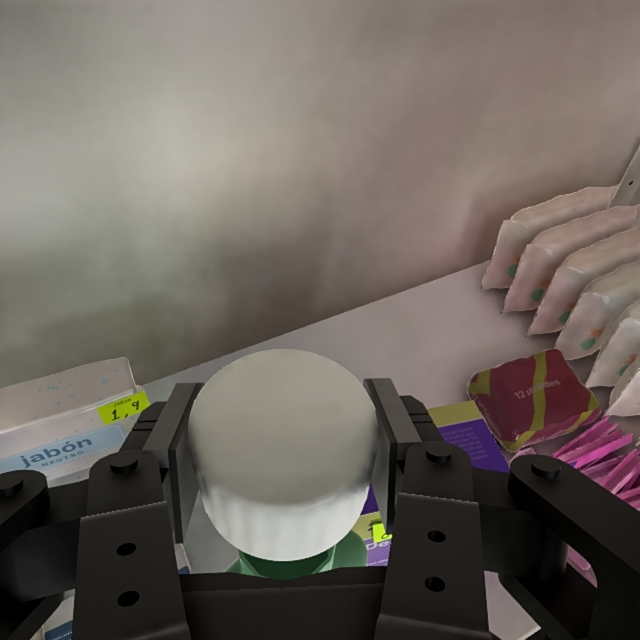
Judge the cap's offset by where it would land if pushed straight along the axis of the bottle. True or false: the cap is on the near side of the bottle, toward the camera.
True
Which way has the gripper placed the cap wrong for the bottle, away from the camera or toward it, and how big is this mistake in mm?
Toward the camera, 12.6 mm.
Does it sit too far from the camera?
No.
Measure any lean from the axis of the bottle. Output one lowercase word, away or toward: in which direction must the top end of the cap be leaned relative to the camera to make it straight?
away
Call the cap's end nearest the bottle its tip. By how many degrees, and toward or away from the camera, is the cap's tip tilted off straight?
4 degrees, away from the camera.
